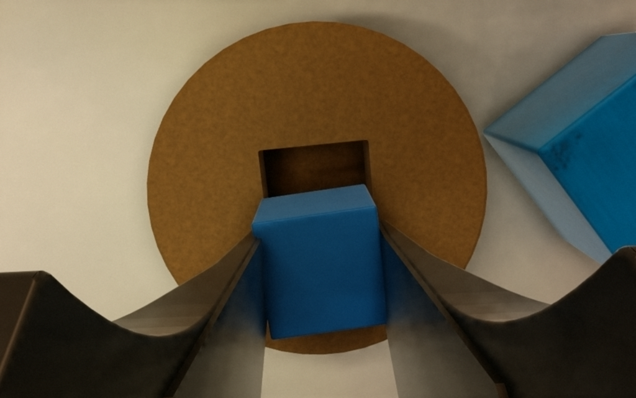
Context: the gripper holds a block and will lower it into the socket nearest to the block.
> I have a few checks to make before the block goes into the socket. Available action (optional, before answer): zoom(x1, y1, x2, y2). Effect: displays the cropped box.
zoom(140, 60, 450, 370)
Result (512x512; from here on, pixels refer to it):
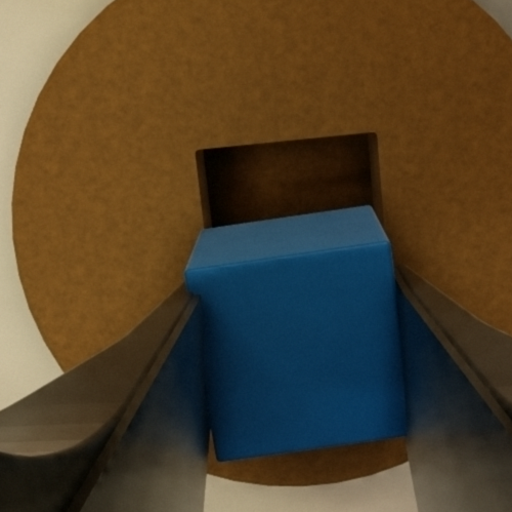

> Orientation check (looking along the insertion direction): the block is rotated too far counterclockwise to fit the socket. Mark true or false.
True

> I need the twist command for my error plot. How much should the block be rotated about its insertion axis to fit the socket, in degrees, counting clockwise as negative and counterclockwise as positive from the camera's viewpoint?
-2.7°

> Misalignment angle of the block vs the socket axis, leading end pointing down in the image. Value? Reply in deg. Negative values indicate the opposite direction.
0.9

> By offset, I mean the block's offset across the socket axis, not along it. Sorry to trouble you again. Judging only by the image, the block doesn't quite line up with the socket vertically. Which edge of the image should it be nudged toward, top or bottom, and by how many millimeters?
Top, 12.1 mm

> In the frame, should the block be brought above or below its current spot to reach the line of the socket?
Above

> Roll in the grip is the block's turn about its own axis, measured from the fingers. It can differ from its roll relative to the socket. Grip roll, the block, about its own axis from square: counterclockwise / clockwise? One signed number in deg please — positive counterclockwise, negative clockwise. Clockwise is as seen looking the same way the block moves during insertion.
5.7

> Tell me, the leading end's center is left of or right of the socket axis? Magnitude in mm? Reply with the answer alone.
right, 0.6 mm

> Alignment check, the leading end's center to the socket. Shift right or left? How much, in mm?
left, 0.6 mm

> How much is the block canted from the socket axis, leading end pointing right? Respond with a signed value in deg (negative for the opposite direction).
0.7
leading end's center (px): x=297, y=299
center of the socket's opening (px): x=294, y=230
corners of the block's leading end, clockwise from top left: x=199, y=229, x=371, y=204, x=392, y=368, x=227, y=391
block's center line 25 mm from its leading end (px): x=300, y=347

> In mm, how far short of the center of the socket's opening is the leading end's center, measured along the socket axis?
Hard to tell from nearly end-on: probably 0 to 7 mm. A look from the side would settle it.
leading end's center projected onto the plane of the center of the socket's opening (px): x=297, y=298
